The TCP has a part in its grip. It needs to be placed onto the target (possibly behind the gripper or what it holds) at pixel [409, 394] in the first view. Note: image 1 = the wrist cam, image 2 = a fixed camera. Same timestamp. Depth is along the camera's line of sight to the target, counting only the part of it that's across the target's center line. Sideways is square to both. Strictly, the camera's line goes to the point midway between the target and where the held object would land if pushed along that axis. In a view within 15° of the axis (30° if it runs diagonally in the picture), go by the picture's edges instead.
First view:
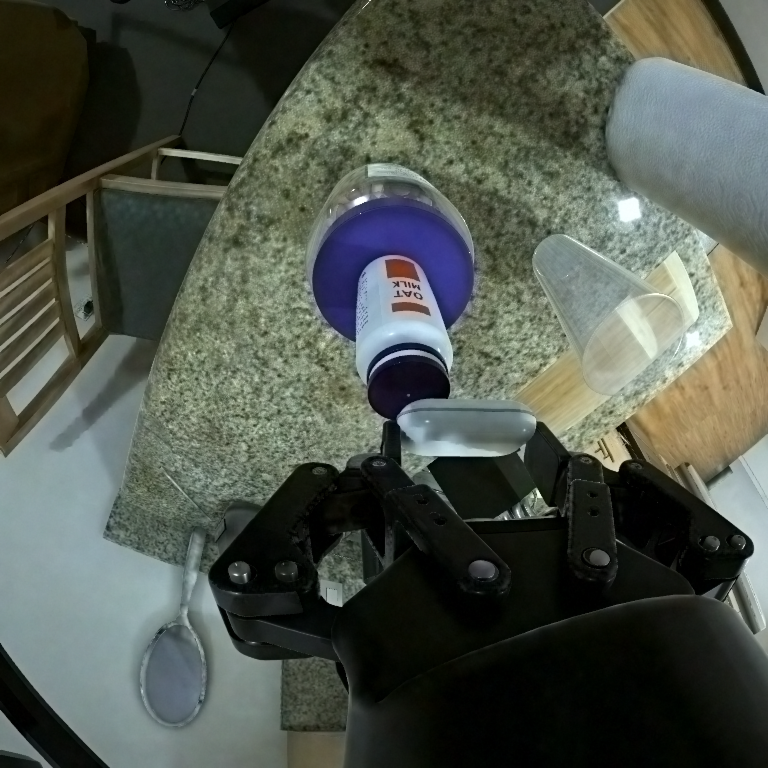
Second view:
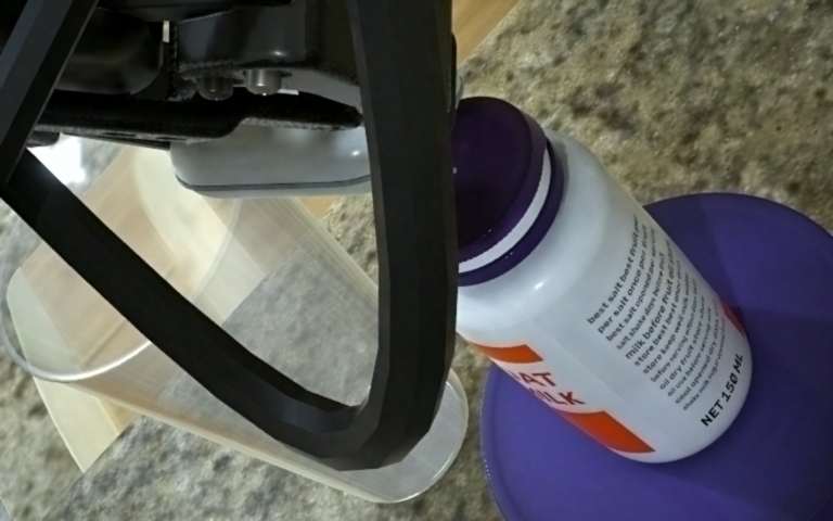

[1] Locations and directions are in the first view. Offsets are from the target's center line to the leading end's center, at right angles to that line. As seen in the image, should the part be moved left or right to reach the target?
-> Left
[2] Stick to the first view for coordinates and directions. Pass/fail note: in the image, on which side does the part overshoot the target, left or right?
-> Right
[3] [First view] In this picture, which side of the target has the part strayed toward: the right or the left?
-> It has strayed toward the right.
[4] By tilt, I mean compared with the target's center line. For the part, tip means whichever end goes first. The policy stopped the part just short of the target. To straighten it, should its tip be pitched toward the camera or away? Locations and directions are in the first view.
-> Its tip should be pitched away from the camera.
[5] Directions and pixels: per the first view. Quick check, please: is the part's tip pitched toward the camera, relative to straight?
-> Yes
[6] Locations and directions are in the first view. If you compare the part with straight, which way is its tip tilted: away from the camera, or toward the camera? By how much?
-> Toward the camera, 24.5 degrees
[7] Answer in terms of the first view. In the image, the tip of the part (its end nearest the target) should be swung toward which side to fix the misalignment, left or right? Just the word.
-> left
